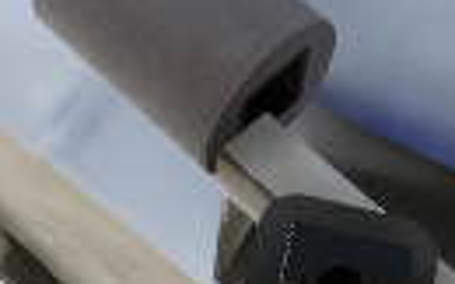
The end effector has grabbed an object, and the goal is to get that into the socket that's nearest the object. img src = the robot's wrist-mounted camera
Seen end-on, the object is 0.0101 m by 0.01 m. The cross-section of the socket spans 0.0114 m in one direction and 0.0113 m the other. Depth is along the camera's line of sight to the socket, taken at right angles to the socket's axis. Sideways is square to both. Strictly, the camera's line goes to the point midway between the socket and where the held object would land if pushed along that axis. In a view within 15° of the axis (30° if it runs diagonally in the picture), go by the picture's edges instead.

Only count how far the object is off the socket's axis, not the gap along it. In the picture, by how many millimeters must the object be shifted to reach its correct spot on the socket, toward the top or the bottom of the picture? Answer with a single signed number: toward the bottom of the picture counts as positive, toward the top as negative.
-8.1 mm
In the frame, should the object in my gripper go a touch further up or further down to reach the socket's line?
up
